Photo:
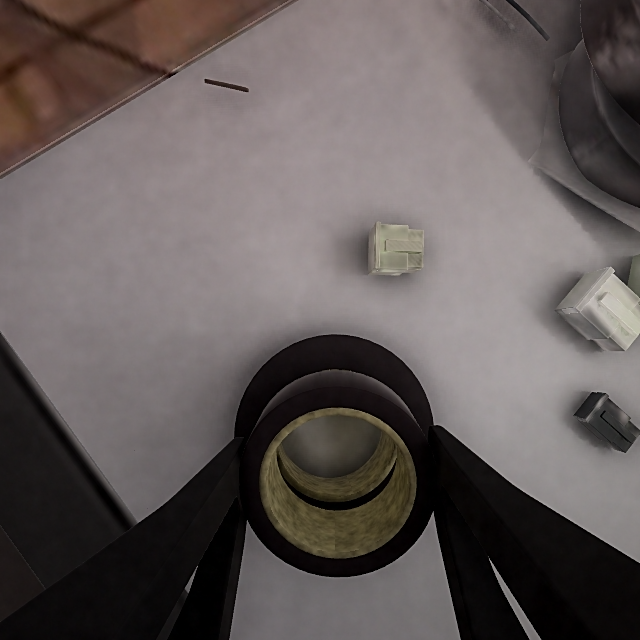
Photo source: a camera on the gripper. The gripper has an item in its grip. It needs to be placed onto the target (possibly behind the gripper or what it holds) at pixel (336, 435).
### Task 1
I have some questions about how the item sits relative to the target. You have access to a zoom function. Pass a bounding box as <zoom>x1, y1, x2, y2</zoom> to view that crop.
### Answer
<zoom>170, 240, 560, 630</zoom>
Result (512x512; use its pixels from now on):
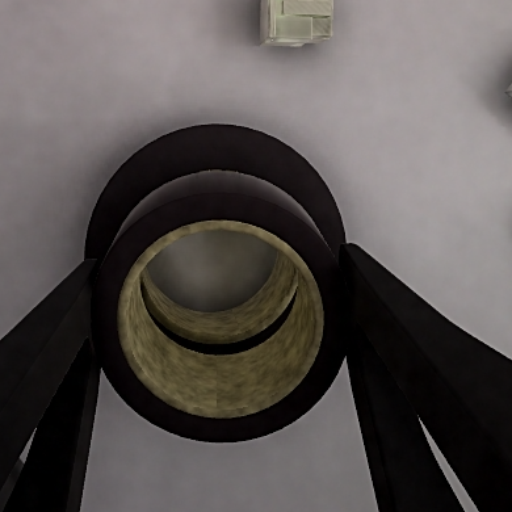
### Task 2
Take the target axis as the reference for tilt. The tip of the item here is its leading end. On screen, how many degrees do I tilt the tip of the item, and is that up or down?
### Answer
9.7°, down
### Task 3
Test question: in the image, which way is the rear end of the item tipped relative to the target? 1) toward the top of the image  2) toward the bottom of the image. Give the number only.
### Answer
2
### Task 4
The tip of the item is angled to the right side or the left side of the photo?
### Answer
It is angled to the right side.
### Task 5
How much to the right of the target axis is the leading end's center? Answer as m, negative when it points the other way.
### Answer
-0.0007
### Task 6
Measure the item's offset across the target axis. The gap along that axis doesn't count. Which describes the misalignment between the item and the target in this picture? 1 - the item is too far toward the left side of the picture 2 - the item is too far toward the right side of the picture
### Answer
1
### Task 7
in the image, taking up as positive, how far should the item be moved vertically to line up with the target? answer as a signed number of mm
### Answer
+3.2 mm
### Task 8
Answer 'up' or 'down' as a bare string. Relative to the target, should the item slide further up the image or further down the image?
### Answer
up
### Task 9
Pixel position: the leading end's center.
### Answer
[218, 279]
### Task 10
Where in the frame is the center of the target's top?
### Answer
[217, 256]
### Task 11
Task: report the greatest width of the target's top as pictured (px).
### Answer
272 px
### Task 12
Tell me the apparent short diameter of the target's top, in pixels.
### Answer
263 px
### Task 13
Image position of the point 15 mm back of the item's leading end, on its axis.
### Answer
[219, 311]
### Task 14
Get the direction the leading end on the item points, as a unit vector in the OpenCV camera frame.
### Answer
[0.03, -0.10, 0.99]
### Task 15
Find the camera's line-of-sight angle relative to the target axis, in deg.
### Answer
12.5 degrees
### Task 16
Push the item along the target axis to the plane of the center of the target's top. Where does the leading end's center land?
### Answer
[214, 271]
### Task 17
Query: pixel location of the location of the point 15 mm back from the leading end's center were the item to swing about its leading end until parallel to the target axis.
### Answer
[226, 297]
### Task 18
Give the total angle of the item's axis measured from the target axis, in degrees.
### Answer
11.0 degrees
